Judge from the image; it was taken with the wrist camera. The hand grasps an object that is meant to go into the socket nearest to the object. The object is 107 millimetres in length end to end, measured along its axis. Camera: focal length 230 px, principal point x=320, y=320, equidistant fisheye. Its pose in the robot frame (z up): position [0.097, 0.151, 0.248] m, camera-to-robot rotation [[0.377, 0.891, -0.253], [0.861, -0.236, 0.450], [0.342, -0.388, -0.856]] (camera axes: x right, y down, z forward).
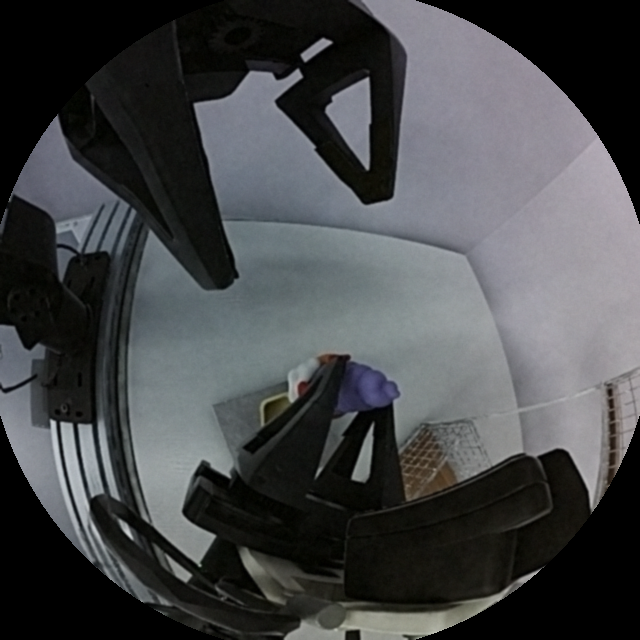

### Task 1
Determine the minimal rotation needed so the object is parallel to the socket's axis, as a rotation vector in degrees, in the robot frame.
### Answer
[-2, -7, 0]
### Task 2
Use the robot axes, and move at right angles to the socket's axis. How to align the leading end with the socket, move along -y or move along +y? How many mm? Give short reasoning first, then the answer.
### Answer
Move right ≈ -16.1 mm, along [0.40, 0.92, 0.00]
Move down in the image ≈ 28.8 mm, along [0.92, -0.40, 0.00]
y: -16.1 × 0.92 + 28.8 × -0.4 = -26.3 mm
Answer: -y, 26.3 mm
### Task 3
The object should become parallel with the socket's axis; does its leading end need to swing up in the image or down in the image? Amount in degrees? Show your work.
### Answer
Leading end at x=309, y=385
50 mm back along its center line: x=331, y=385
If it were straight, that would be at x=331, y=376
The difference has a component of 9.5 px down in the image
At about 1.43 px/mm, that's 9.5 / 1.43 = 6.6 mm
Its tail end leans asin(6.6 / 50) = 8° that way, so its leading end points up in the image
Answer: Down, 8°
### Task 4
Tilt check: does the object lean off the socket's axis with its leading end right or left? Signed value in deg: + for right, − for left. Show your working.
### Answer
Leading end at x=309, y=385
50 mm back along its center line: x=331, y=385
If it were straight, that would be at x=331, y=376
The difference has a component of 0.8 px right
At about 1.35 px/mm, that's 0.8 / 1.35 = 0.6 mm
Its tail end leans asin(0.6 / 50) = 1° that way, so its leading end points left
Answer: -1
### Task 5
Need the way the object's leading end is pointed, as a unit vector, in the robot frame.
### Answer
[-0.13, 0.04, -0.99]
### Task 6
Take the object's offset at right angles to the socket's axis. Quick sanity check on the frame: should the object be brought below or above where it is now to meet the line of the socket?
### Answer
Below
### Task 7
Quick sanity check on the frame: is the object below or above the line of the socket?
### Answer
Above
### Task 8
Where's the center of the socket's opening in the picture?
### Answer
x=284, y=417
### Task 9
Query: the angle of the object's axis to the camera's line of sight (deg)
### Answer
18°
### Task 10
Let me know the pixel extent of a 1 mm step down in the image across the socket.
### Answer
1.0
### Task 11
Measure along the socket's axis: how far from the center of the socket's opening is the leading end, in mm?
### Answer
Hard to tell from nearly end-on: about 16 to 40 mm. A side view would help.
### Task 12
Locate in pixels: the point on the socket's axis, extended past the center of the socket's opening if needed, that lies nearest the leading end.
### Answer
x=290, y=417
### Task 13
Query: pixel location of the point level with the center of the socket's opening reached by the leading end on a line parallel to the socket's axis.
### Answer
x=301, y=389
